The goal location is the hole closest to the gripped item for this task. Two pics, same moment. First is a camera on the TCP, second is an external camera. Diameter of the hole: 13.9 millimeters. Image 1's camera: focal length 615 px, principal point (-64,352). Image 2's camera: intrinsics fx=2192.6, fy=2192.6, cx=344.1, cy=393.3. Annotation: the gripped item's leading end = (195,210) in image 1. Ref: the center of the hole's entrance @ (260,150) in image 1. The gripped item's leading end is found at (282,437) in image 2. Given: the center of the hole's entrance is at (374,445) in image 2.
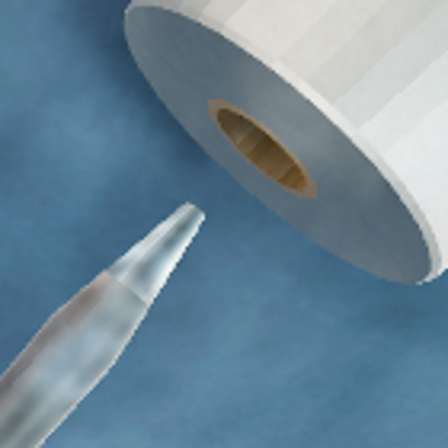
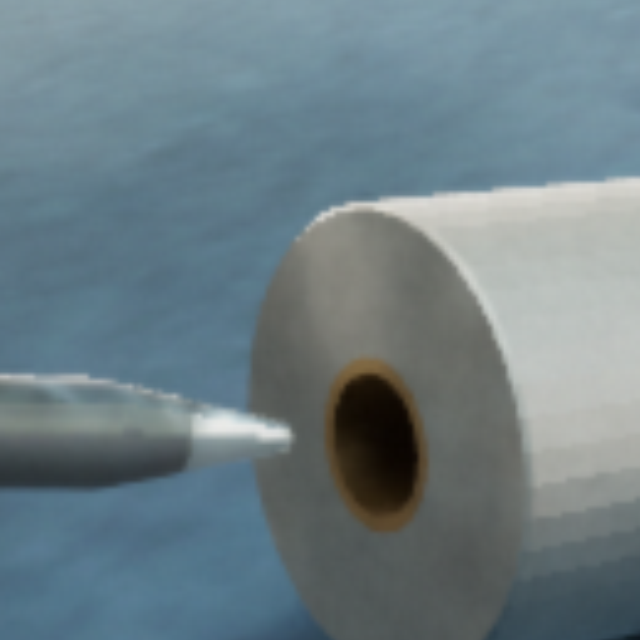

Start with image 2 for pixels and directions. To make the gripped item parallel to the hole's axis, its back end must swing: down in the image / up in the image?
Down
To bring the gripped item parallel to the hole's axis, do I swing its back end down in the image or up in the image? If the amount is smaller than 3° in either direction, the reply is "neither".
Down
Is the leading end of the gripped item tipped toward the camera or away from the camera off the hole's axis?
Away
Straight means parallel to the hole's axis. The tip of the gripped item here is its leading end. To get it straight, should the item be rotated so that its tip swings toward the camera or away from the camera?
Toward the camera
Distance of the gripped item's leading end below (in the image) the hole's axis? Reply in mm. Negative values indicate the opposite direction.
-2.1
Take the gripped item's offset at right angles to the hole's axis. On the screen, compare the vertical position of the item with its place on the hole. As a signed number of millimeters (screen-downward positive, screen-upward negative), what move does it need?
+2.1 mm
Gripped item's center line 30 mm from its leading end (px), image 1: (34,395)
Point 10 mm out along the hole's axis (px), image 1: (194,212)
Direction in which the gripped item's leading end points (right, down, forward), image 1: [0.63, -0.76, -0.17]
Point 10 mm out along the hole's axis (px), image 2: (286,459)
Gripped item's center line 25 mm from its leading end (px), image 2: (49,433)
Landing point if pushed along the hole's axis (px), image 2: (369,423)
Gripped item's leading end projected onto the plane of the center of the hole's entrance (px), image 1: (262,146)
